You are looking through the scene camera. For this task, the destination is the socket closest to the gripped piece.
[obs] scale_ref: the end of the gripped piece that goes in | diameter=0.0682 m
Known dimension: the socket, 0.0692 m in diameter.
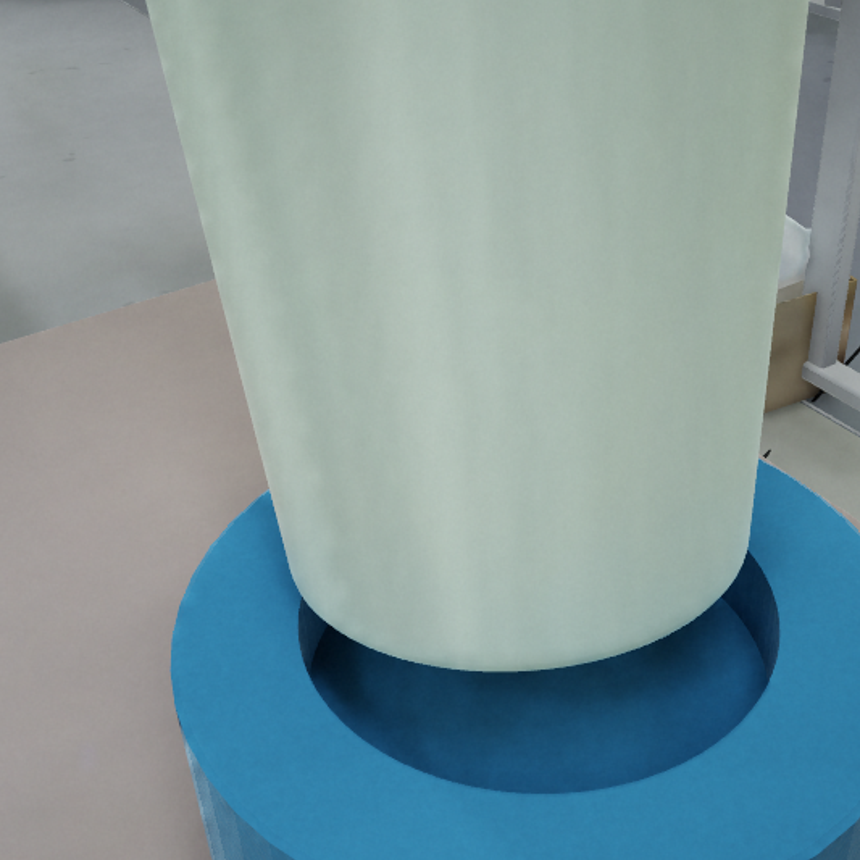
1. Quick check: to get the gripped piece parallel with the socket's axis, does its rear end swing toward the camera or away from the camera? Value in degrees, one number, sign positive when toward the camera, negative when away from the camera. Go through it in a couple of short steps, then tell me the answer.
Lower end at (516, 540)
50 mm back along its center line: (489, 211)
If it were straight, that would be at (512, 229)
The difference has a component of 22.3 px away from the camera
At about 3.32 px/mm, that's 22.3 / 3.32 = 6.7 mm
Its rear end leans asin(6.7 / 50) = 8° that way, so its lower end points toward the camera
Final answer: 8
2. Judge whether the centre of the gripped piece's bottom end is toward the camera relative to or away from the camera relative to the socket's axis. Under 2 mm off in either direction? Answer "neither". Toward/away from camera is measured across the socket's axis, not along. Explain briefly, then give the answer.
Lower end at (516, 540), socket at (534, 603)
Gap along the axis ≈ 6.3 mm
Pushed straight in, it lands at (517, 572)
Its miss has a component of 30.6 px away from the camera
Scale that way ≈ 4.5 px/mm
Offset = 30.6 / 4.5 = 6.8 mm
Final answer: Away
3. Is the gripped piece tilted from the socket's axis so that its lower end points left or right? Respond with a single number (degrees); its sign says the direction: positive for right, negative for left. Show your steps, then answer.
Lower end at (516, 540)
50 mm back along its center line: (489, 211)
If it were straight, that would be at (512, 229)
The difference has a component of 23.1 px left
At about 7.88 px/mm, that's 23.1 / 7.88 = 2.9 mm
Its rear end leans asin(2.9 / 50) = 3° that way, so its lower end points right
Final answer: 3
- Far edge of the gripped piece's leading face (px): (518, 439)
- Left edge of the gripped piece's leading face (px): (298, 551)
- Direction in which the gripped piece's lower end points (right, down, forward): [0.11, 0.89, 0.44]
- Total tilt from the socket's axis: 8°
